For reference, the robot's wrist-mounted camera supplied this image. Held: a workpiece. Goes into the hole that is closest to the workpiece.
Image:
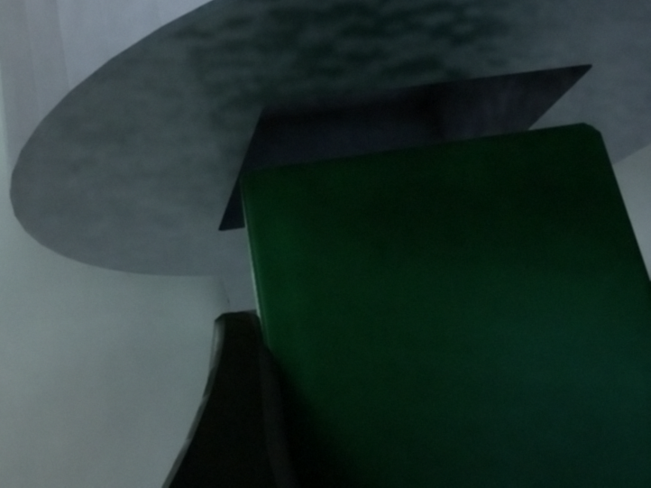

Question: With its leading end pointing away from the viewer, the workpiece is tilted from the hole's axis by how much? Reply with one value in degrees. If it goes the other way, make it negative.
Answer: -1
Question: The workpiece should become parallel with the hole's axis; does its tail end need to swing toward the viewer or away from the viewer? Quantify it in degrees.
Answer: toward, 1°
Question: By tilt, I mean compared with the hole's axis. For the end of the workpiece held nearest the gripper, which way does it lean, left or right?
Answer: left
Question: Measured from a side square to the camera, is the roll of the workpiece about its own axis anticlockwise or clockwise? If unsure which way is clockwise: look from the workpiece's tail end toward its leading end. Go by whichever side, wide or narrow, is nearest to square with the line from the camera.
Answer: clockwise
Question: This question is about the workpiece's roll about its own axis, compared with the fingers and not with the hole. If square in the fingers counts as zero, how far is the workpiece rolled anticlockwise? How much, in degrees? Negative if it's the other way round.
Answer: 9
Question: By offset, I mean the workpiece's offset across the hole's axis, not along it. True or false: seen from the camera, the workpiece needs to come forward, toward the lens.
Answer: False
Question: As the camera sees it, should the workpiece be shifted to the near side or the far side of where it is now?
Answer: the far side
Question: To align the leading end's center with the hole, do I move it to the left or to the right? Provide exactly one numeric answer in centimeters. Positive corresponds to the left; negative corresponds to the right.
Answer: -0.02
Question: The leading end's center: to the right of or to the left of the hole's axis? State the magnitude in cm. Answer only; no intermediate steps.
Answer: left, 0.02 cm
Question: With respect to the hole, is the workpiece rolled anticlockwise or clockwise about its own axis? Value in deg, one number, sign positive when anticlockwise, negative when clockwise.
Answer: 11
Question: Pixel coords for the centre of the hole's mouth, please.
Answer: (381, 158)
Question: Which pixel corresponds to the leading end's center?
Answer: (392, 198)
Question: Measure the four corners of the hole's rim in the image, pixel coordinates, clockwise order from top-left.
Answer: (264, 104), (596, 63), (460, 195), (217, 231)
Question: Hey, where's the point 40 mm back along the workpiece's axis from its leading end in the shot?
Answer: (449, 456)
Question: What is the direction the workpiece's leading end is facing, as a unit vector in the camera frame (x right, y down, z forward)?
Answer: [-0.11, -0.92, 0.38]
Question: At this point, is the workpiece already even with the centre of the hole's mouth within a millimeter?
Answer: no
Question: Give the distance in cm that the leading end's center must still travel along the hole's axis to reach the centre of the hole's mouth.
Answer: 0.91 cm
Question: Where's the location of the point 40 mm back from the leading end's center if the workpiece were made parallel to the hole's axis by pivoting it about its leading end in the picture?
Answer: (472, 452)
